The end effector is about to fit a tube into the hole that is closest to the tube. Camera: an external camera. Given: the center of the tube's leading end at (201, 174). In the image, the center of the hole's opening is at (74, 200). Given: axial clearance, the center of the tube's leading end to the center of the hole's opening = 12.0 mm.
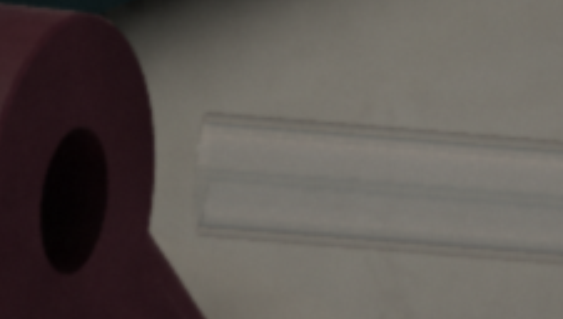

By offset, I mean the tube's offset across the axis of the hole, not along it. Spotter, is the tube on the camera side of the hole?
No
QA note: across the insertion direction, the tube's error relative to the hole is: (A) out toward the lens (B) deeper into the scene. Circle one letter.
B
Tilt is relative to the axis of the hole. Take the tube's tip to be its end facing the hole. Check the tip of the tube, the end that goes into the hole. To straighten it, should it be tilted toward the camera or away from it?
Away from it
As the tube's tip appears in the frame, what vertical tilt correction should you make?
Tip tilted up
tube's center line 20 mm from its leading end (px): (382, 188)
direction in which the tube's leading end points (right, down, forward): [-1.00, -0.08, 0.06]
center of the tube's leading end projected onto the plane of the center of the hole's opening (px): (103, 162)
